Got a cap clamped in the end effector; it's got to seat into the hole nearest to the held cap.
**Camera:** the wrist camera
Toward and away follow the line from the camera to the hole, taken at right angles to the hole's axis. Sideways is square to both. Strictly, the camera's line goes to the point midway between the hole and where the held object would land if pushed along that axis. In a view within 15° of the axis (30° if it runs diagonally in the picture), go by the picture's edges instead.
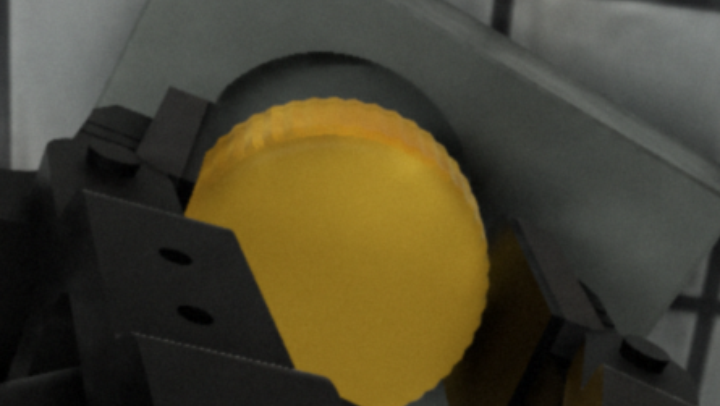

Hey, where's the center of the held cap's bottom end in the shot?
(328, 247)
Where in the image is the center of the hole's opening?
(326, 196)
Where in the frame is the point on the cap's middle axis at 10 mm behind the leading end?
(329, 275)
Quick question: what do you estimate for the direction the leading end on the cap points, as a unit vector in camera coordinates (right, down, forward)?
[-0.07, -0.34, 0.94]
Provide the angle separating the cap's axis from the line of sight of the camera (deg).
20.0
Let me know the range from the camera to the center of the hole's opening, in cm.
18.4 cm
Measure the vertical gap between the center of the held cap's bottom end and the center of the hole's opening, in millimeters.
18.9
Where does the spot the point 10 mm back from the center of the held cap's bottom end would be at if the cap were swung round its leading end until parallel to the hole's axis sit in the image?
(314, 275)
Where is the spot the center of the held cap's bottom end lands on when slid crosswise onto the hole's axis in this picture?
(302, 242)
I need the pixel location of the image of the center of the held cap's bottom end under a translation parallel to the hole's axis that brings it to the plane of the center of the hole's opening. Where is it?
(349, 200)
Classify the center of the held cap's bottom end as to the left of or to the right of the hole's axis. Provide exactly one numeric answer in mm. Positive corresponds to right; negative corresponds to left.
3.3
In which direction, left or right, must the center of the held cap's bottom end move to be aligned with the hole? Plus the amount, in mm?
3.3 mm left
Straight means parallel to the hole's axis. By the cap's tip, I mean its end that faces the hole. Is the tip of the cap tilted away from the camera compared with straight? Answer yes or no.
yes
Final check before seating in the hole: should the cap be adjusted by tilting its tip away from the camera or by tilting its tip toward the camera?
It should be adjusted by tilting its tip 5.1° toward the camera.
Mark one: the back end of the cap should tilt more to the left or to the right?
left
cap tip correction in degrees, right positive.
9.1
